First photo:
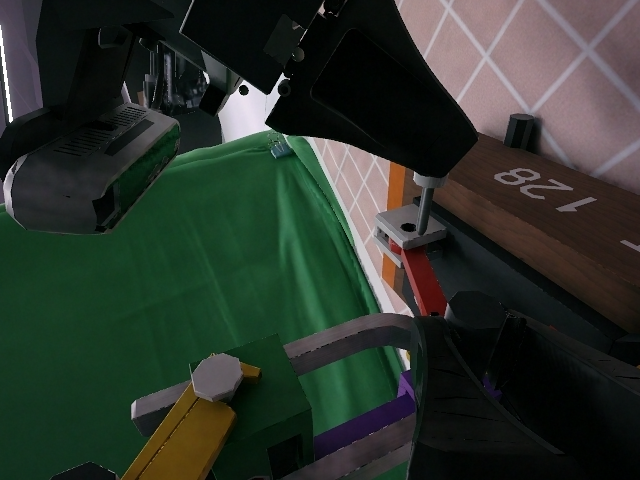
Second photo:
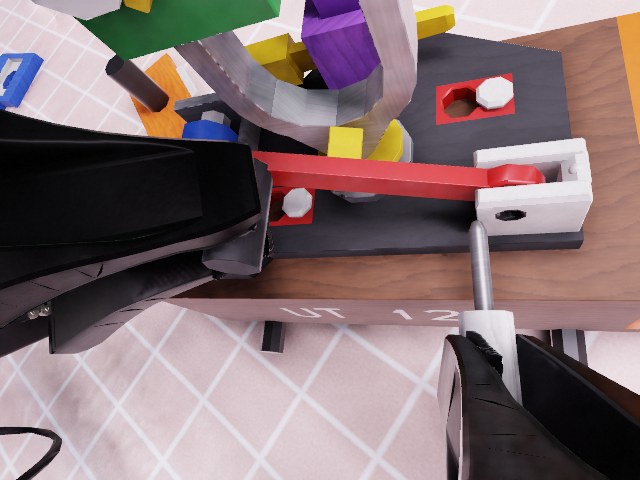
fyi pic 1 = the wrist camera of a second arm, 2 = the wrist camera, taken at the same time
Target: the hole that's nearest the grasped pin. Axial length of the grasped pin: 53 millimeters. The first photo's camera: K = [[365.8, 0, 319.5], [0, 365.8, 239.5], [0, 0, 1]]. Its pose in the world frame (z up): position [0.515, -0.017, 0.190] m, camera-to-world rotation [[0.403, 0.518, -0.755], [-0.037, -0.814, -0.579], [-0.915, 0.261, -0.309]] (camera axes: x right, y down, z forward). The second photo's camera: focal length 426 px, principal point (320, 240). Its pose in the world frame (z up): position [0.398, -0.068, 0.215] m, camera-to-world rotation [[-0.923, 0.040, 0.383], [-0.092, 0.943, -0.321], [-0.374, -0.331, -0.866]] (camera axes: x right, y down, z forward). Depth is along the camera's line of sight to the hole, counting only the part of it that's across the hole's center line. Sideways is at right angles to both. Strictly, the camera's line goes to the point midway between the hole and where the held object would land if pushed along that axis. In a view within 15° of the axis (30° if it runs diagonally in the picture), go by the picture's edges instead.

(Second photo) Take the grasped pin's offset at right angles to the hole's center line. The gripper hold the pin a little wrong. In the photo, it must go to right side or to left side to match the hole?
Right side

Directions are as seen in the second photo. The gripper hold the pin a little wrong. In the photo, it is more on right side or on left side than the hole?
Left side

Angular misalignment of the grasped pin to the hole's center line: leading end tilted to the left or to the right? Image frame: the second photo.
Left

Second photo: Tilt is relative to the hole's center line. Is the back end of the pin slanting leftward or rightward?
It slants rightward.

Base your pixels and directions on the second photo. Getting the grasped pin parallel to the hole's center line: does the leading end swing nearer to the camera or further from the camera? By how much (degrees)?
Further, 5 degrees

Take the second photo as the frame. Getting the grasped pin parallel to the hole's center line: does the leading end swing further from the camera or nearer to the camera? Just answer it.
Further
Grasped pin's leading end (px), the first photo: (420, 234)
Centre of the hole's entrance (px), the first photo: (409, 227)
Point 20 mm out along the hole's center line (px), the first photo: (413, 191)
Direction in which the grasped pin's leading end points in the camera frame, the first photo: [-0.02, 0.86, 0.51]
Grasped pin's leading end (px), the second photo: (476, 221)
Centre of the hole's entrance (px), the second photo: (510, 215)
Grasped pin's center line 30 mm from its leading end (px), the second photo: (485, 327)
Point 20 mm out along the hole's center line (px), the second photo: (514, 284)
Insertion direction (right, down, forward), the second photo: [0.09, -0.94, 0.32]
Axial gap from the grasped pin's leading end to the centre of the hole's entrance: 1 mm
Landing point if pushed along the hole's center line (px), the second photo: (476, 217)
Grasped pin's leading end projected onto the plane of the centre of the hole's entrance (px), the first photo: (419, 237)

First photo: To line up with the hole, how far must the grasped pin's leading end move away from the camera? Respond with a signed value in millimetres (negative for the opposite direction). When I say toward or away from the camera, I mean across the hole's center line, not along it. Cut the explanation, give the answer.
7

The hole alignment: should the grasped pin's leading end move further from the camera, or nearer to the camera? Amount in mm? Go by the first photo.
Further, 7 mm

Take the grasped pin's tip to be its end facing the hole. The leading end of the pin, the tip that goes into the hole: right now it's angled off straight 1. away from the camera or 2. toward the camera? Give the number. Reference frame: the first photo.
2

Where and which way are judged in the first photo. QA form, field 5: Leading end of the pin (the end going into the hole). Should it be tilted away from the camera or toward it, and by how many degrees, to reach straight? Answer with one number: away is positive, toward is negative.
5°
